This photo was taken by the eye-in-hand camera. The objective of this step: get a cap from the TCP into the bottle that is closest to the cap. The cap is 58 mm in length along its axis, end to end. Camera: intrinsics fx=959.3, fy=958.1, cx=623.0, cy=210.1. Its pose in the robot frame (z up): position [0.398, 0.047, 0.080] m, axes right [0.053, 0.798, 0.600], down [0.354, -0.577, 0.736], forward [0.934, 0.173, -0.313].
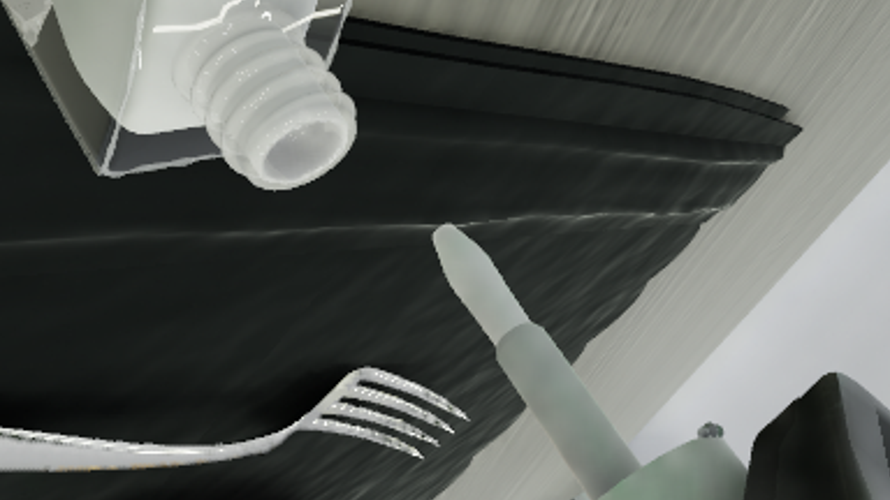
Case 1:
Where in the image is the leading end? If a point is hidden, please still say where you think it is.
(443, 233)
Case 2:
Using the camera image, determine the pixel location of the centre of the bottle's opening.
(305, 152)
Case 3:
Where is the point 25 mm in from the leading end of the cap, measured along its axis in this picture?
(615, 482)
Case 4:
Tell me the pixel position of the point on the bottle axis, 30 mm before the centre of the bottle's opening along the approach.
(497, 429)
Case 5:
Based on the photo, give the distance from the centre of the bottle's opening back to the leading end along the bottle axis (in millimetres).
15 mm
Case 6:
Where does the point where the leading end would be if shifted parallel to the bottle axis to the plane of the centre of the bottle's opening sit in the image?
(352, 109)
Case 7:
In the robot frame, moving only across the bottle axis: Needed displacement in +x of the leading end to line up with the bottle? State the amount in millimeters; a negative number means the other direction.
2
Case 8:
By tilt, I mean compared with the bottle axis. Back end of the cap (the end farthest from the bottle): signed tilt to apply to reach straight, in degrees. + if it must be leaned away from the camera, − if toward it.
8°
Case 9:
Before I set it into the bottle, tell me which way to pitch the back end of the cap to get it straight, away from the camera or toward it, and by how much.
Away from the camera by 8°
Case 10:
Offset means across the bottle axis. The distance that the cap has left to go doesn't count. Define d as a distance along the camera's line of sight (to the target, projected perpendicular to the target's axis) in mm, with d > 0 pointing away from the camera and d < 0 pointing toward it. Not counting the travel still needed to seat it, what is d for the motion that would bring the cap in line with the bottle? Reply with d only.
2
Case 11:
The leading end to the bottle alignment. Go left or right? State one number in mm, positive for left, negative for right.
5
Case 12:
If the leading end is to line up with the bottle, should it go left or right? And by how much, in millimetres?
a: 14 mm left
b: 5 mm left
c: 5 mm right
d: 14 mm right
b
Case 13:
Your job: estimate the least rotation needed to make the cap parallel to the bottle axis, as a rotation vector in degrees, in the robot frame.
[-1, 8, 0]
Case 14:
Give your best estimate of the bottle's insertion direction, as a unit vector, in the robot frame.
[0.00, 0.00, -1.00]
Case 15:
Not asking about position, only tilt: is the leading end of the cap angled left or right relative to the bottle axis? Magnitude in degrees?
right, 1°
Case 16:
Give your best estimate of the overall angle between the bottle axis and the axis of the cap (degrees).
8°
